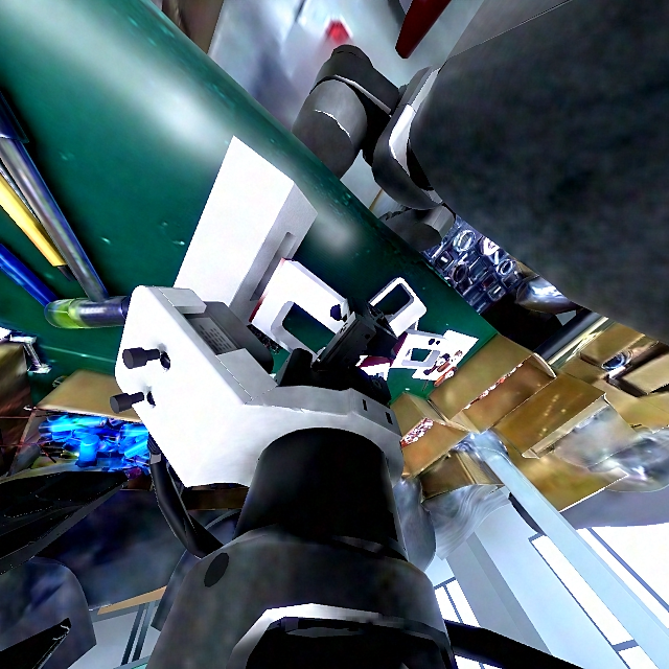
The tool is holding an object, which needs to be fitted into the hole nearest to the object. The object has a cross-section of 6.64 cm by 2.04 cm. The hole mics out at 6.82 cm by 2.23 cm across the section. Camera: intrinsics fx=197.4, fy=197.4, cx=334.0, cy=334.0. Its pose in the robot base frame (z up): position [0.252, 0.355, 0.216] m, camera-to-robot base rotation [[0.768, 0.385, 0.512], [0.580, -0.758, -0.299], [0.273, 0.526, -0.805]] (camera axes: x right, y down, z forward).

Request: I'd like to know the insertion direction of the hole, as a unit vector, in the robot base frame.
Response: [-0.84, 0.00, -0.54]
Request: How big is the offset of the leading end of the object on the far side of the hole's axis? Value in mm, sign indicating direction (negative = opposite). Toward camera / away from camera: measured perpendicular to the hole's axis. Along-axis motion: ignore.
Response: -3
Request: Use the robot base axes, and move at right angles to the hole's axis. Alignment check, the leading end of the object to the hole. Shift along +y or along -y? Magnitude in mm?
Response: +y, 15 mm
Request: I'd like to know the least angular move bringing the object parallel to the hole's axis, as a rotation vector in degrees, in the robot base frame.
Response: [0, 1, 1]
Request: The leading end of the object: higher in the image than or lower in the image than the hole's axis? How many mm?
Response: Lower, 17 mm
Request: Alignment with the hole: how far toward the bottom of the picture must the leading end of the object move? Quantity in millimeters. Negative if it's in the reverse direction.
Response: -17
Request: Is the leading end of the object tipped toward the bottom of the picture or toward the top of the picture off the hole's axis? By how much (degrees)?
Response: Up, 1°
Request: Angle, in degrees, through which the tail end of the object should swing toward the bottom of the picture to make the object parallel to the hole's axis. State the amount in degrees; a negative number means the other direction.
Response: -1
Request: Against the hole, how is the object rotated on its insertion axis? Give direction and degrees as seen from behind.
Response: Anticlockwise 5°
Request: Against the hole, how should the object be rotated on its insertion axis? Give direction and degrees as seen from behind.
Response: Clockwise 5°
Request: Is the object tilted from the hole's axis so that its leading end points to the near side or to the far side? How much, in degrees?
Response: Far side, 1°
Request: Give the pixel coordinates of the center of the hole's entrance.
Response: (273, 269)
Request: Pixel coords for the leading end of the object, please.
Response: (270, 290)
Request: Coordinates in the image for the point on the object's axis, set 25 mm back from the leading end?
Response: (292, 308)
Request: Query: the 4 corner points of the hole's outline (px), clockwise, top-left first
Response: (287, 231), (297, 237), (262, 299), (248, 301)
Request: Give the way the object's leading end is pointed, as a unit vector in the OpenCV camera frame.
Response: [-0.78, -0.62, 0.01]
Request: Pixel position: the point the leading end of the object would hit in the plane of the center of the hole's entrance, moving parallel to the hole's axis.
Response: (260, 283)
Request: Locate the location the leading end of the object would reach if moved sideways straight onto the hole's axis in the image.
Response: (282, 276)
